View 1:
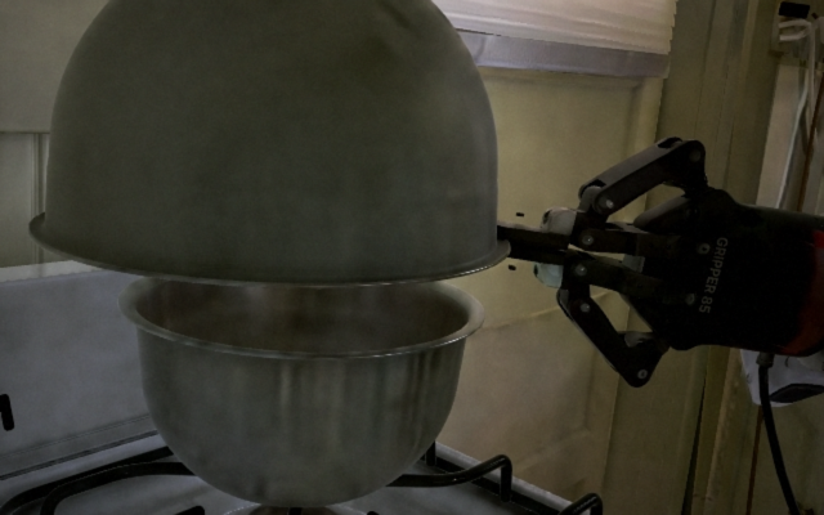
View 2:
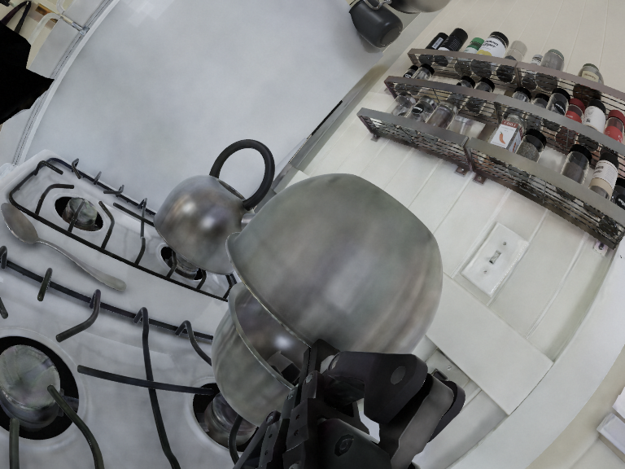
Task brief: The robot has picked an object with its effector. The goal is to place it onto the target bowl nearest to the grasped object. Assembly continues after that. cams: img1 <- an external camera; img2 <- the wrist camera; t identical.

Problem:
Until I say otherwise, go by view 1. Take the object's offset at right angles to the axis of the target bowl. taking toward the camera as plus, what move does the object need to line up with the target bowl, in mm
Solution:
-13.2 mm
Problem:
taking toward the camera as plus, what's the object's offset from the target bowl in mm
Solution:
+13.2 mm
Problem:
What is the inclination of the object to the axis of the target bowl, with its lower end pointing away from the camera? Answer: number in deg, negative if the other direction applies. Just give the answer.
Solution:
0
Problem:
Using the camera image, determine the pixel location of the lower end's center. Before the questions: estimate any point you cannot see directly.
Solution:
(280, 229)
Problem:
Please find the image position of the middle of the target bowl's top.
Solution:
(306, 296)
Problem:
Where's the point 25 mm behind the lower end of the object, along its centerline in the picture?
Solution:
(282, 176)
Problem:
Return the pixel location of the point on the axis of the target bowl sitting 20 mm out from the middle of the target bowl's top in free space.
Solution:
(308, 257)
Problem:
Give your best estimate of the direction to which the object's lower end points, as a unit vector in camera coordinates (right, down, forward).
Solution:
[-0.07, 0.97, 0.22]
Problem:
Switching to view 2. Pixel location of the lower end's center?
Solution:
(319, 301)
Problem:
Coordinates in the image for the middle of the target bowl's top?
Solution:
(307, 339)
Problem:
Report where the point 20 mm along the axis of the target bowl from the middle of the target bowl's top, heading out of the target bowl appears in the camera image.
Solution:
(319, 325)
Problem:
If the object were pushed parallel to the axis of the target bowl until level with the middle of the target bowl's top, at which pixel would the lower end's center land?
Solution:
(297, 326)
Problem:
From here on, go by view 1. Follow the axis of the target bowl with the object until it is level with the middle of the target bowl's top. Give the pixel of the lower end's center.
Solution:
(277, 302)
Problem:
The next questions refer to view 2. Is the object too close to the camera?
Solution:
No.
